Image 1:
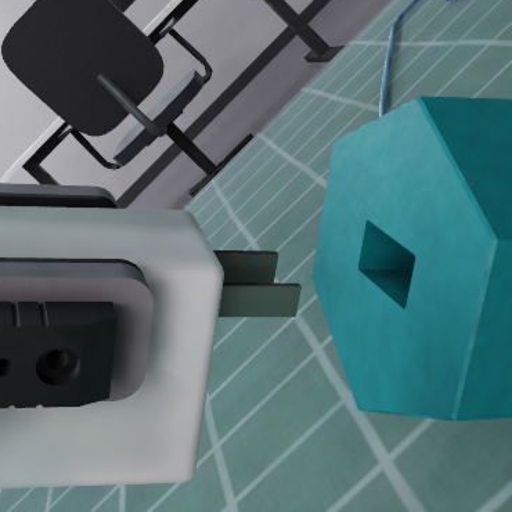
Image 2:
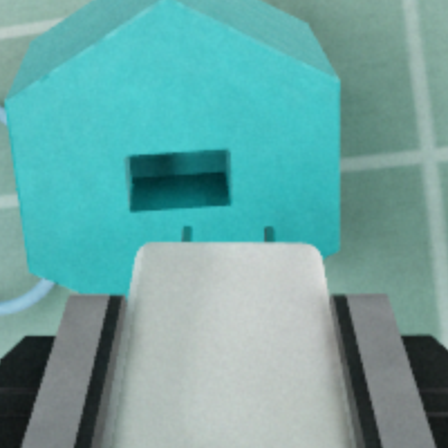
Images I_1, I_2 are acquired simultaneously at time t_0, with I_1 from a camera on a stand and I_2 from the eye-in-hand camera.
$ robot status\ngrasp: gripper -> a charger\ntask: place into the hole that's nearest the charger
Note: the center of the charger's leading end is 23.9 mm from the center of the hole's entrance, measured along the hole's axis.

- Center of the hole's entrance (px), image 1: (385, 262)
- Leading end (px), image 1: (286, 283)
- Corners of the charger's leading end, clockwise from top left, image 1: (277, 250), (302, 286), (296, 318), (272, 280)
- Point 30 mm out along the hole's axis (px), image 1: (241, 265)
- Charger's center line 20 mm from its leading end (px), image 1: (180, 282)
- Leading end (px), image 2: (228, 242)
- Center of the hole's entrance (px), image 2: (179, 180)
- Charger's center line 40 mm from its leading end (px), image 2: (228, 403)
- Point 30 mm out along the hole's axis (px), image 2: (183, 262)
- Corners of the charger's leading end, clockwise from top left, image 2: (182, 224), (273, 225), (272, 261), (183, 260)
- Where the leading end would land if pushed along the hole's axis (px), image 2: (218, 180)
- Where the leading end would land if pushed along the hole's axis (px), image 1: (403, 280)
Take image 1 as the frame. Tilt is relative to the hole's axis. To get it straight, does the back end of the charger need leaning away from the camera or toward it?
Toward the camera
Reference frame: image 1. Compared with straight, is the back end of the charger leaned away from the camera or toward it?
Away from the camera
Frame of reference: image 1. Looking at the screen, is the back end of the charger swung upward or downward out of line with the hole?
upward
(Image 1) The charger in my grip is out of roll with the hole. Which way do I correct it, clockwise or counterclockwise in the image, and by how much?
Counterclockwise, by 3.1°.
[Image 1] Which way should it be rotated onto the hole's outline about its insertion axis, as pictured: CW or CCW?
CCW
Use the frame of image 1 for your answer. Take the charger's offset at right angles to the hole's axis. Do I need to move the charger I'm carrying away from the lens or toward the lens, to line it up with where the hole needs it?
I need to move it away from the lens.
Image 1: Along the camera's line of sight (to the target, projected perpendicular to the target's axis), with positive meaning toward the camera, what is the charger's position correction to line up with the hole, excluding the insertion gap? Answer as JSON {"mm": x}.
{"mm": -6.3}
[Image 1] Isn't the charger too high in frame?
No
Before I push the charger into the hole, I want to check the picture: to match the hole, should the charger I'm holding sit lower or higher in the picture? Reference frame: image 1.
higher
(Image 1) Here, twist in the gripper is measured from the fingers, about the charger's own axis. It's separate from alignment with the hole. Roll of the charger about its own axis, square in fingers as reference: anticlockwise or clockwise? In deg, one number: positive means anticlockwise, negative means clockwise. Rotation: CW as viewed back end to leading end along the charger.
-0.8
